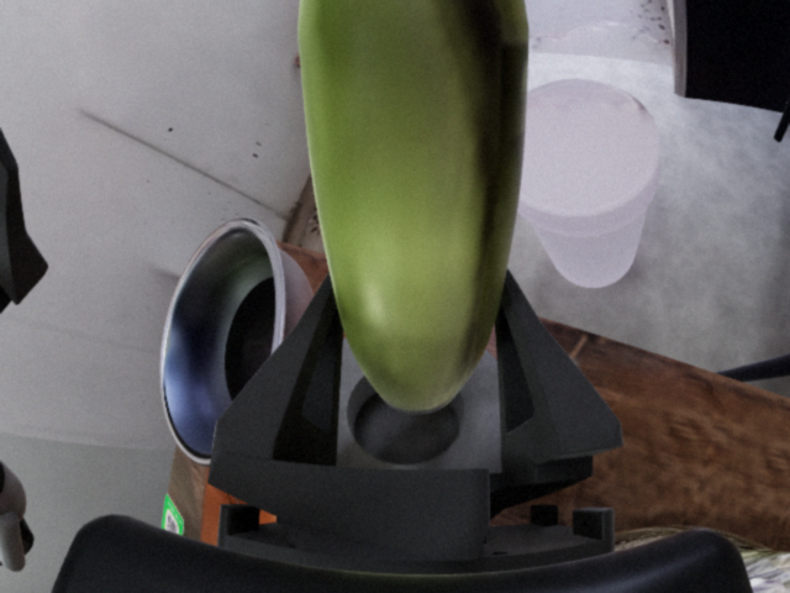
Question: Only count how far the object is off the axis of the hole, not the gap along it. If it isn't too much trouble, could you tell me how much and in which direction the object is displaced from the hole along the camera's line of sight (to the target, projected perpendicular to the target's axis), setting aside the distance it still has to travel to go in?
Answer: 17 mm away from the camera
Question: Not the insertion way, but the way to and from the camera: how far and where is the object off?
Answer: 17 mm too far from the camera
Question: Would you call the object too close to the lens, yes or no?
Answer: No
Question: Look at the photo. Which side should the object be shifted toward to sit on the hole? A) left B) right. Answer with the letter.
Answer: A
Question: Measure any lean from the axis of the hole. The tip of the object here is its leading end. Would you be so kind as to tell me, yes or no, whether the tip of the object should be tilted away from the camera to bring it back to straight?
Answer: Yes
